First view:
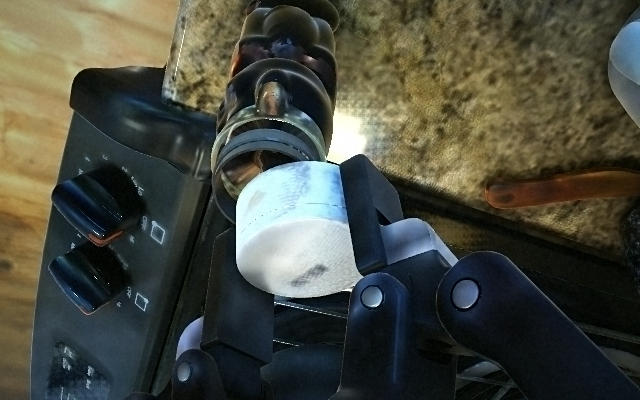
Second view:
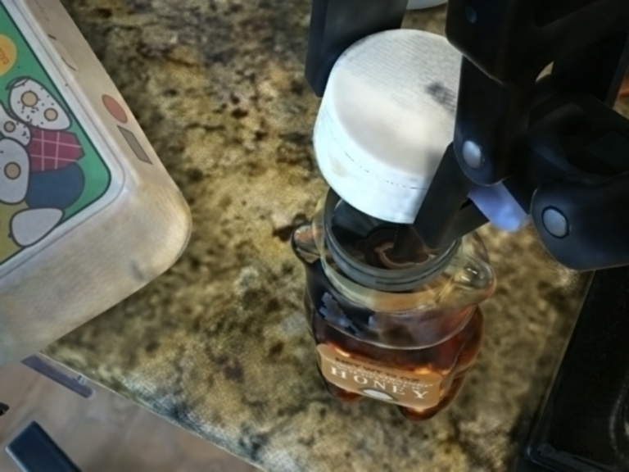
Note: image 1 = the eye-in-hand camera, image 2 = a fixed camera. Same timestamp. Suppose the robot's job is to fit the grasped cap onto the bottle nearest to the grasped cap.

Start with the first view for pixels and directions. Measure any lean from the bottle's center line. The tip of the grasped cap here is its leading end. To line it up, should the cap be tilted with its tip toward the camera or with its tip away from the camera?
Tilt it 12° with its tip away from the camera.

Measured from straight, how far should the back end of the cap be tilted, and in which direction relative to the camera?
12°, toward the camera

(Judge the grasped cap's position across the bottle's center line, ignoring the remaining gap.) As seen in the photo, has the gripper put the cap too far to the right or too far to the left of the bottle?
It has put it too far to the right.

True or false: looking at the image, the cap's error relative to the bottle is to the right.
True

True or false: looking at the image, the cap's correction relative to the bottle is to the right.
False

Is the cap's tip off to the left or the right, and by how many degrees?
The left, 5°

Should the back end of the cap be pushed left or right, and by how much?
Left, 5°
